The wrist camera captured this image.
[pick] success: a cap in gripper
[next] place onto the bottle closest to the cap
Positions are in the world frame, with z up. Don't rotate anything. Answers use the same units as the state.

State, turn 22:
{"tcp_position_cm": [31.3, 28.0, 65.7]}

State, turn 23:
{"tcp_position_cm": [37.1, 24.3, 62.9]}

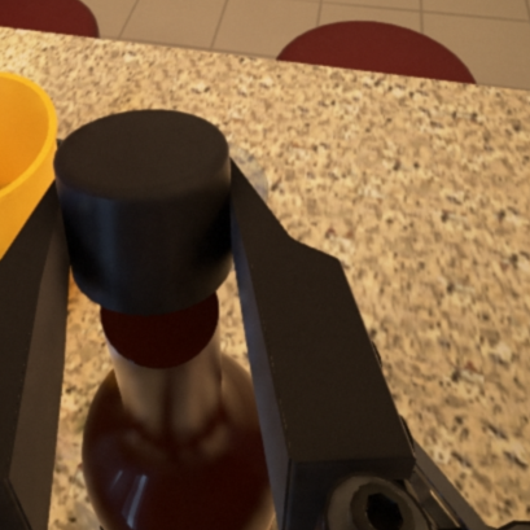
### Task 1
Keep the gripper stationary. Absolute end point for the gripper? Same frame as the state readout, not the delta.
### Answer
[37.1, 24.3, 62.9]
